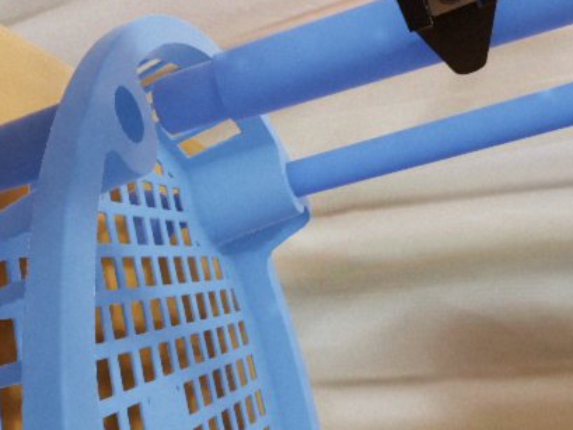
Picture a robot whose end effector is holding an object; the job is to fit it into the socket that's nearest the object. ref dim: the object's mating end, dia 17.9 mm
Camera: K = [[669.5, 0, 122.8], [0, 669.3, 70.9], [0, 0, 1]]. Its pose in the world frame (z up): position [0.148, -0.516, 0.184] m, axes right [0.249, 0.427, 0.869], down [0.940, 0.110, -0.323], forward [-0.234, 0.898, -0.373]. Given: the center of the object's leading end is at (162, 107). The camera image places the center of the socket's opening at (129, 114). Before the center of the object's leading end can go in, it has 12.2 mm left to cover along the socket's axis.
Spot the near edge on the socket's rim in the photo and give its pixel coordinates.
(118, 118)

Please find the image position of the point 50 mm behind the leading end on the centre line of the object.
(326, 56)

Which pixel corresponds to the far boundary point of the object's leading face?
(170, 104)

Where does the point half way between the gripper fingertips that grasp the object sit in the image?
(457, 42)

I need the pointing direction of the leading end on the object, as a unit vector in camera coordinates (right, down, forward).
[-0.89, 0.30, 0.33]

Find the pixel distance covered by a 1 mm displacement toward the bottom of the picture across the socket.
3.2

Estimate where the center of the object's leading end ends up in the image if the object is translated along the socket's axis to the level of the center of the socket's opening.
(127, 119)

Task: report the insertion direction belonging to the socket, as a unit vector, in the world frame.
[0.00, 0.00, -1.00]

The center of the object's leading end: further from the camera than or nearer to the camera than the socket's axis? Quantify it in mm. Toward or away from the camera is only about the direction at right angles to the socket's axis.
nearer, 2.9 mm

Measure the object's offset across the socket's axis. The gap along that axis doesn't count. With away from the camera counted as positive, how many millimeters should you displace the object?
2.9 mm

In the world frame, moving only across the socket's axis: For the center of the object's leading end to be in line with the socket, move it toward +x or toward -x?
-x

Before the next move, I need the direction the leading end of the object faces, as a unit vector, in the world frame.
[-0.01, -0.05, -1.00]

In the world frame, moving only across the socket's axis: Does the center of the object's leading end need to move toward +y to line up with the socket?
yes

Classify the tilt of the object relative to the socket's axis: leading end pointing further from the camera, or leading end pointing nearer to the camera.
nearer

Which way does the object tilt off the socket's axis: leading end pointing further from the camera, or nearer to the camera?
nearer
